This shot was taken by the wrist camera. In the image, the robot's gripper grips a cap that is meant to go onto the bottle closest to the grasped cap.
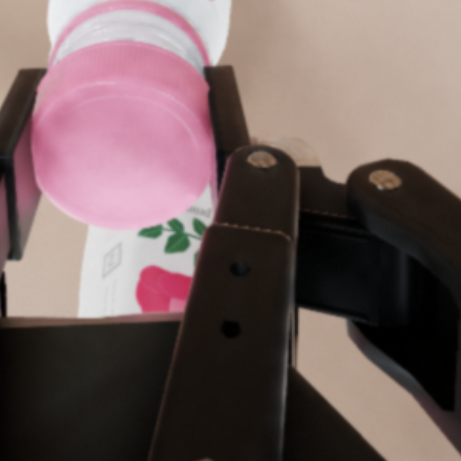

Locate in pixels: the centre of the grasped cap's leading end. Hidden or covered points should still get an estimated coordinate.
[124, 120]
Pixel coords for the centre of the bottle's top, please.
[125, 107]
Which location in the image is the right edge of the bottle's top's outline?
[201, 118]
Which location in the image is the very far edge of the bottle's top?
[116, 174]
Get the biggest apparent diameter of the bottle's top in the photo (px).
152
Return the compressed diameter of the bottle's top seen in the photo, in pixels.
138
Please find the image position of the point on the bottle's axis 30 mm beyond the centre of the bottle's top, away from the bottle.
[113, 194]
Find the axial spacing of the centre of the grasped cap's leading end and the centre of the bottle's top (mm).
5
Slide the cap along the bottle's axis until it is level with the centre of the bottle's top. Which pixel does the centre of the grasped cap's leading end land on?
[126, 107]
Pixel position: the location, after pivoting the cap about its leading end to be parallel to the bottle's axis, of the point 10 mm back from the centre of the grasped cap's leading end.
[120, 147]
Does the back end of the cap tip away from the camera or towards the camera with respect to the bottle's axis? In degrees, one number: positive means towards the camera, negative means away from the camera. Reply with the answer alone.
-8.1
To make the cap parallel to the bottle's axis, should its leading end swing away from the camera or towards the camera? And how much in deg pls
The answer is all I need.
8.1° away
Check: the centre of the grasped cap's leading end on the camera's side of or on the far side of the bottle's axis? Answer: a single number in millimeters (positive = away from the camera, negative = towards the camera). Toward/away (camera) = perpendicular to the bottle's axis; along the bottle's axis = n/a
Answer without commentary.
0
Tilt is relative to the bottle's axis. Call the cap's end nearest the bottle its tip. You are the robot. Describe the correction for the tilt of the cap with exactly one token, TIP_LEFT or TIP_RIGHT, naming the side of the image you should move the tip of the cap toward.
TIP_RIGHT
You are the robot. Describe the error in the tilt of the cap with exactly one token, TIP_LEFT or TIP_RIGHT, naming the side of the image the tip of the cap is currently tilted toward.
TIP_LEFT
